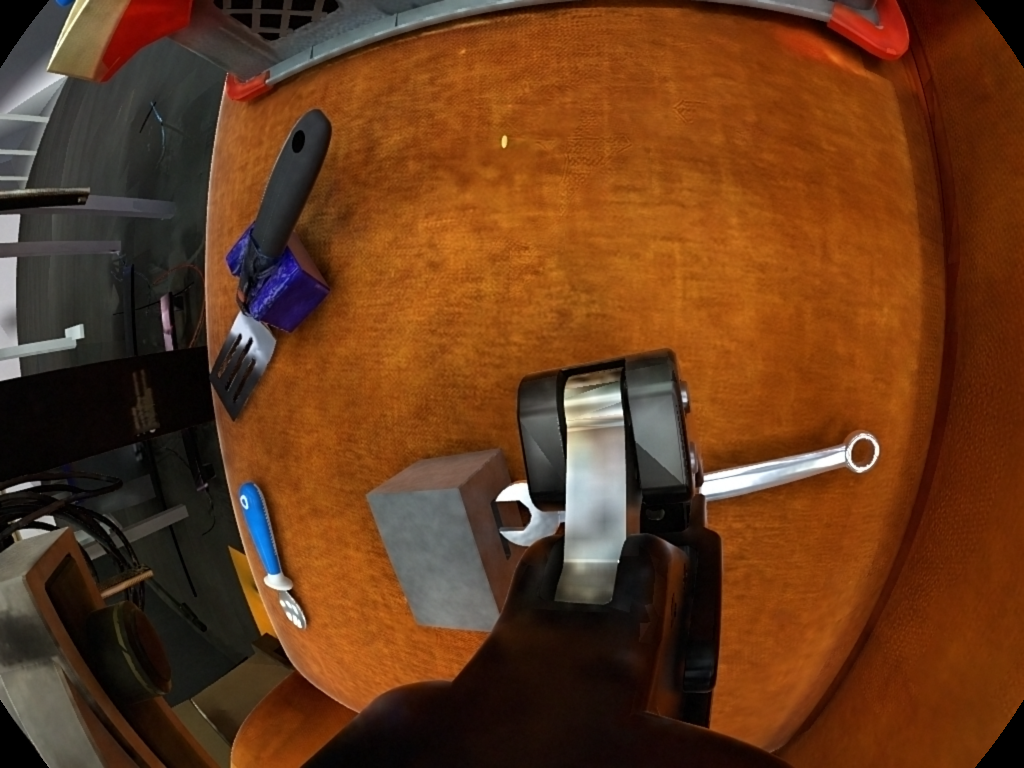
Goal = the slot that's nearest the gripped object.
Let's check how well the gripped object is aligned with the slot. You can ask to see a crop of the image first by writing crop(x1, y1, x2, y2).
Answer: crop(400, 430, 550, 580)
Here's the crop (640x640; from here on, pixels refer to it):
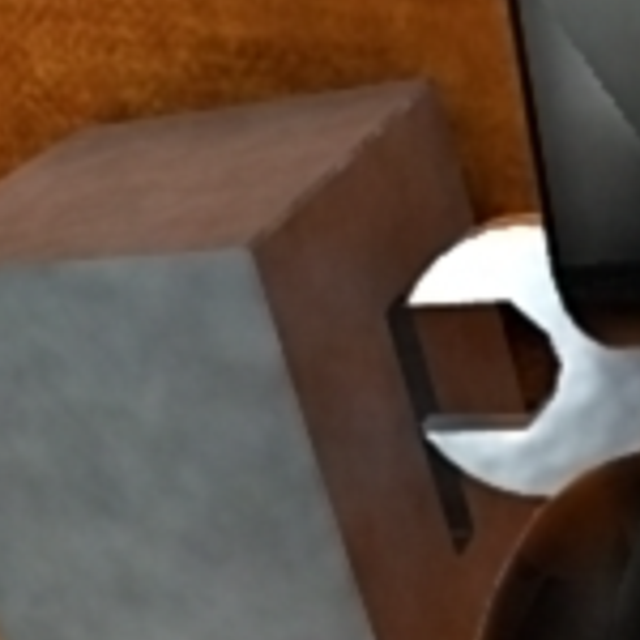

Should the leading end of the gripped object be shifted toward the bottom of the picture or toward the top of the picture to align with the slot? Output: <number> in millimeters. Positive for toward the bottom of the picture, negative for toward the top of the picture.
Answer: +6.1

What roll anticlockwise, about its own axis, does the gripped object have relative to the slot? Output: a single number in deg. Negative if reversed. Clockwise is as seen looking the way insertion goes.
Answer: -9

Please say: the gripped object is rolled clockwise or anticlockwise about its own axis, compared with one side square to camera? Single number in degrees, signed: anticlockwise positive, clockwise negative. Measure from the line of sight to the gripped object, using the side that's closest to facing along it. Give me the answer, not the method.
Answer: +17

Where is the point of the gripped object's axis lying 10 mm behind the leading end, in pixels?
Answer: (510, 360)

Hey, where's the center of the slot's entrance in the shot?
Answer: (431, 427)

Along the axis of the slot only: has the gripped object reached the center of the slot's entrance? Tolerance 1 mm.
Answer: yes

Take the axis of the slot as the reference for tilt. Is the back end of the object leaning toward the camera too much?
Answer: No

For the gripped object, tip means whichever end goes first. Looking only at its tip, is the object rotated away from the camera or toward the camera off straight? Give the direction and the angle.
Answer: Toward the camera, 6°

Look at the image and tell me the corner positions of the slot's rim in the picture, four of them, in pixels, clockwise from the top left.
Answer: (404, 287), (475, 532), (457, 560), (383, 311)

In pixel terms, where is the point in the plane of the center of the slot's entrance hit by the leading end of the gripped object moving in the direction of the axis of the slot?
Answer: (408, 369)

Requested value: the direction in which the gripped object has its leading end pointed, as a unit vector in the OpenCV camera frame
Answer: [-0.95, 0.18, 0.26]

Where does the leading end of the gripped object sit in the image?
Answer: (414, 368)

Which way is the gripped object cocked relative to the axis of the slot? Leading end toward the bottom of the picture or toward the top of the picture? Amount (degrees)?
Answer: down, 1 deg

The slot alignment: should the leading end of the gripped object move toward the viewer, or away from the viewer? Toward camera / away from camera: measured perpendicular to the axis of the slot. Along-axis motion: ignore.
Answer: away

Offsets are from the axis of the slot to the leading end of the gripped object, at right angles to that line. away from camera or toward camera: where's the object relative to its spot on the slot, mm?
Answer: toward camera, 4.5 mm

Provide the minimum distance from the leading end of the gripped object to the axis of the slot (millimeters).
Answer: 7.6 mm
